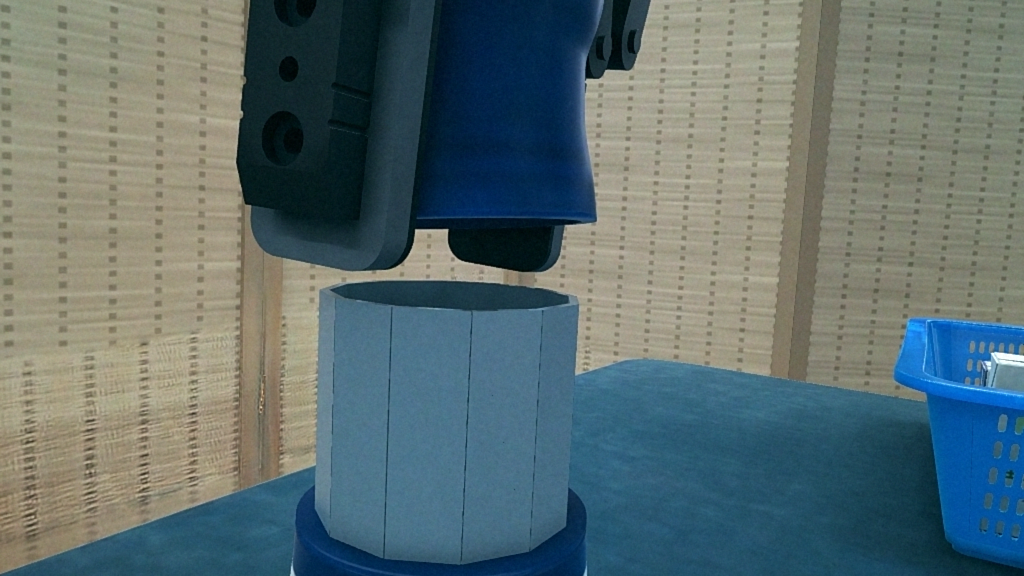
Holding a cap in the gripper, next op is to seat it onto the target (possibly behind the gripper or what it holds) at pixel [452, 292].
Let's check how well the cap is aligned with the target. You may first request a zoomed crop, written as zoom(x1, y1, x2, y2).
zoom(200, 0, 630, 430)
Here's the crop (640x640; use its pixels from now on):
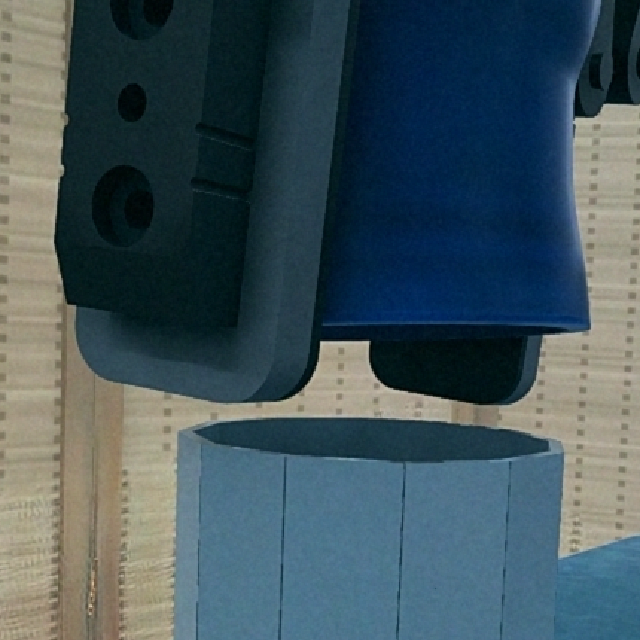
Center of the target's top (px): (376,435)
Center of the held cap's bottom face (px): (376,334)
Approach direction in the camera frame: [-0.05, 0.99, 0.10]
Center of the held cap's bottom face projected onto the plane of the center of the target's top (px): (372,430)

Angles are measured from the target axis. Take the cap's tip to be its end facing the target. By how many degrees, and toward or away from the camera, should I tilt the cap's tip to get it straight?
3 degrees, away from the camera.

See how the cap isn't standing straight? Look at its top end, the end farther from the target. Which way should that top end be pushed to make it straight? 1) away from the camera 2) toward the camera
2

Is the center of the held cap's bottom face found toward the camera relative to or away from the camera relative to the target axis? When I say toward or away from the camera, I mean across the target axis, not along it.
Away

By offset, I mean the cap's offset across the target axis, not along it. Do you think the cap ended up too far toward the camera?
No
